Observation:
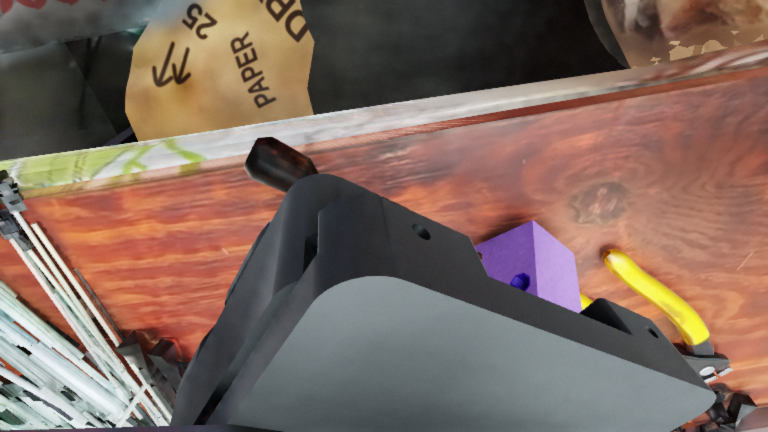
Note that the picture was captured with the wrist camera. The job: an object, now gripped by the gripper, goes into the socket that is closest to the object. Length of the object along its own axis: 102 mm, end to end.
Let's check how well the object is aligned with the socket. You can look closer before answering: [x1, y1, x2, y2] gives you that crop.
[450, 220, 550, 320]
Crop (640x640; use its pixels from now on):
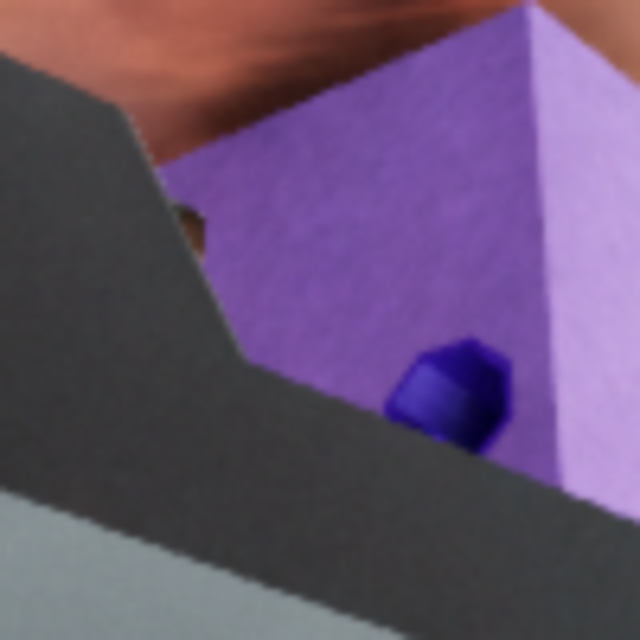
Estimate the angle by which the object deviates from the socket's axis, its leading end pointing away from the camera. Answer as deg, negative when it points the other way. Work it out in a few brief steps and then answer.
Leading end at (170, 256)
10 mm back along its center line: (53, 200)
If it were straight, that would be at (69, 187)
The difference has a component of 7.4 px farther from the camera
At about 8.77 px/mm, that's 7.4 / 8.77 = 0.8 mm
Its rear end leans asin(0.8 / 10) = 5° that way, so its leading end points closer to the camera
Answer: -5
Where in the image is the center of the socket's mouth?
(447, 409)
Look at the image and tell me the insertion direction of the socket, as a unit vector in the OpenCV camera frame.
[0.77, 0.51, 0.39]
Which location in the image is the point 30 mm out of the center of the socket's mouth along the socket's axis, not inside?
(171, 216)
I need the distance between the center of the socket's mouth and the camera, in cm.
19.0 cm
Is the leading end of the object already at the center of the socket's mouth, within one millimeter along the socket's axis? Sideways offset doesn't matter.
no
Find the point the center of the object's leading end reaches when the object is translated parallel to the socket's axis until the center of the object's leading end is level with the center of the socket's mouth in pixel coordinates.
(431, 436)
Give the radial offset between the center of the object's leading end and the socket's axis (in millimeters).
2.3
